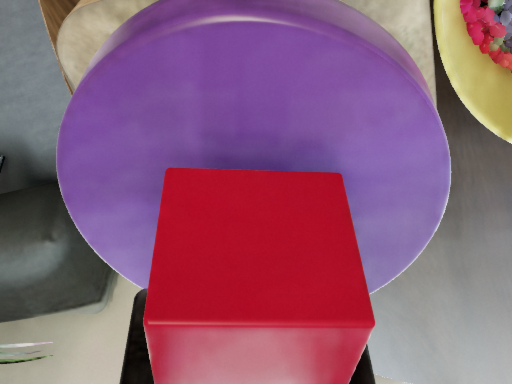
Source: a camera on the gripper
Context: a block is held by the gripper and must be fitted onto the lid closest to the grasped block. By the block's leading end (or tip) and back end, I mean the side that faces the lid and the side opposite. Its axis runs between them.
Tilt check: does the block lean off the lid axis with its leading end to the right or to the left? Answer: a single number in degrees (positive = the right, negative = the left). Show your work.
Leading end at (245, 274)
20 mm back along its center line: (247, 368)
If it were straight, that would be at (239, 364)
The difference has a component of 8.4 px to the right
At about 5.7 px/mm, that's 8.4 / 5.7 = 1.5 mm
Its back end leans asin(1.5 / 20) = 4° that way, so its leading end points to the left
Answer: -4

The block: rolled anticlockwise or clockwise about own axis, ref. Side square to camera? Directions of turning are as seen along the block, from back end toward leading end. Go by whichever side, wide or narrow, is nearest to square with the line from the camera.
clockwise

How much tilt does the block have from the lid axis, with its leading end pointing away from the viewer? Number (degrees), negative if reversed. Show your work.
If it were straight, the block would be seen about 51° from end-on
It's seen about 55° from end-on
Its back end leans 55 - 51 = 4° away from the viewer, so its leading end points toward the viewer
Answer: -4

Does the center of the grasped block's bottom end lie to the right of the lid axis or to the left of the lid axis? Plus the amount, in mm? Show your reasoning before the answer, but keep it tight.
Leading end at (245, 274), lid at (252, 208)
Gap along the axis ≈ 21.7 mm
Pushed straight on, it lands at (250, 203)
Its miss has a component of 1.8 px to the left
Scale that way ≈ 4.18 px/mm
Offset = 1.8 / 4.18 = 0.4 mm
Answer: left, 0.4 mm

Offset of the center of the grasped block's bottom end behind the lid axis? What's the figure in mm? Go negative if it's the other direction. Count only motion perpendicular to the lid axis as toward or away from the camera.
-1.7

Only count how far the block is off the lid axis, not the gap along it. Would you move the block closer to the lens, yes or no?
No
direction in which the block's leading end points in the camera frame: [-0.03, -0.71, 0.71]
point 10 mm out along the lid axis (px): (250, 238)
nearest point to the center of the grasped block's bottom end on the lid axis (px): (247, 280)
